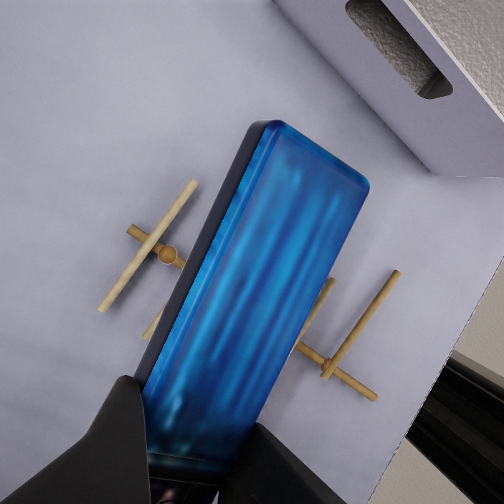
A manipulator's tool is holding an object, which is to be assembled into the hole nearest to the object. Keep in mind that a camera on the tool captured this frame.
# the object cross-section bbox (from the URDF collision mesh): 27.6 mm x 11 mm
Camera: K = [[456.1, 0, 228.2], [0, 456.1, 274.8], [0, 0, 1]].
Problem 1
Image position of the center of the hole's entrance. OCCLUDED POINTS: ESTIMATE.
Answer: (398, 49)
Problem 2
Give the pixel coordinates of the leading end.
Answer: (316, 149)
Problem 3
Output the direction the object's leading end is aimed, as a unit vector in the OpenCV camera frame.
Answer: [0.43, -0.90, -0.08]
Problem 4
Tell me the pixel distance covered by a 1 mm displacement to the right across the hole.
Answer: 4.7
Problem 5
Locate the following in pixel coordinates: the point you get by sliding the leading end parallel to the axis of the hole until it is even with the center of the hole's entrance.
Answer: (414, 28)
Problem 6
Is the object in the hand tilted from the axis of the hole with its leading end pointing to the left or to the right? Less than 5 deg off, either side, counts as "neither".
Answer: Left
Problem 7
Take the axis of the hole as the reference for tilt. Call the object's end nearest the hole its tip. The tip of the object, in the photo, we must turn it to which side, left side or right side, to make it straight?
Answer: right
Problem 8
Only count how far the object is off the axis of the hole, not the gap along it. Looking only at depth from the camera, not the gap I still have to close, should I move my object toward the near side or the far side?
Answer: Toward the far side.
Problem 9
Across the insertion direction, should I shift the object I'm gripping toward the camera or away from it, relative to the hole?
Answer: I should shift it away from the camera.
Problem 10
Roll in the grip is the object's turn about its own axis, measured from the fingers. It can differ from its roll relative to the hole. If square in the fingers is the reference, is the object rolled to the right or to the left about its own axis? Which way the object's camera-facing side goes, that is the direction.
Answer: Right
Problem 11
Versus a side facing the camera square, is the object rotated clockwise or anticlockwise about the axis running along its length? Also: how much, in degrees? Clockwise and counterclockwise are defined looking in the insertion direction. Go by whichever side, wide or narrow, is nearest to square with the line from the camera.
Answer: Clockwise, 34 deg
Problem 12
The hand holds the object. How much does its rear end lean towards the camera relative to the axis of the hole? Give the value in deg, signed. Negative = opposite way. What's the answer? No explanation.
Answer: -2
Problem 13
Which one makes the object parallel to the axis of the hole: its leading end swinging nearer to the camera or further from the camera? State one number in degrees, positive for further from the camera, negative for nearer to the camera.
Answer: 2
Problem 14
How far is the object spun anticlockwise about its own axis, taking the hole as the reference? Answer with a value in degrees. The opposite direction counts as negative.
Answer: -14
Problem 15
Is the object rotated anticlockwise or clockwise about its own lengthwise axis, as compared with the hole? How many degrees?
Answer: Clockwise, 14 deg
